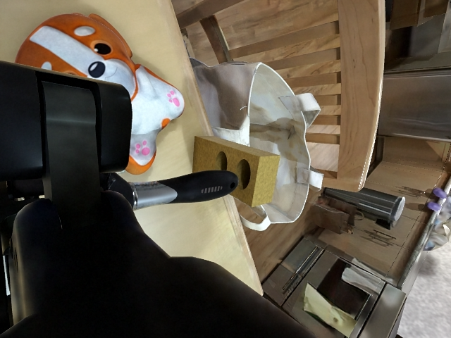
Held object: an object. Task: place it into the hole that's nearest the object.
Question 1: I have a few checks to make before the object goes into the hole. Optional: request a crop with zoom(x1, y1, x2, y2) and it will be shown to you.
zoom(130, 110, 260, 240)
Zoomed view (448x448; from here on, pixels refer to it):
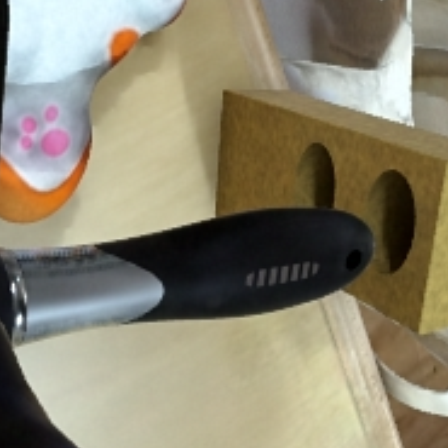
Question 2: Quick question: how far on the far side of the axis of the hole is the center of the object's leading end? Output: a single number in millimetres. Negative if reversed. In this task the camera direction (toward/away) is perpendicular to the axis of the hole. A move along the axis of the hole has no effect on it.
2
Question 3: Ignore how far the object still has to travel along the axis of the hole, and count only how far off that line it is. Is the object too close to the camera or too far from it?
Too far
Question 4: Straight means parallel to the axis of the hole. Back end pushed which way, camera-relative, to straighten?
Away from the camera.
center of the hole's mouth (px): (388, 222)
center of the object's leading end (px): (371, 246)
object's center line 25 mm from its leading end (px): (309, 256)
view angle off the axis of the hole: 46 degrees
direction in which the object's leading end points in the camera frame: [0.75, -0.08, 0.65]
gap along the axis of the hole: 7 mm
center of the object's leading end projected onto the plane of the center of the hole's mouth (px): (387, 243)
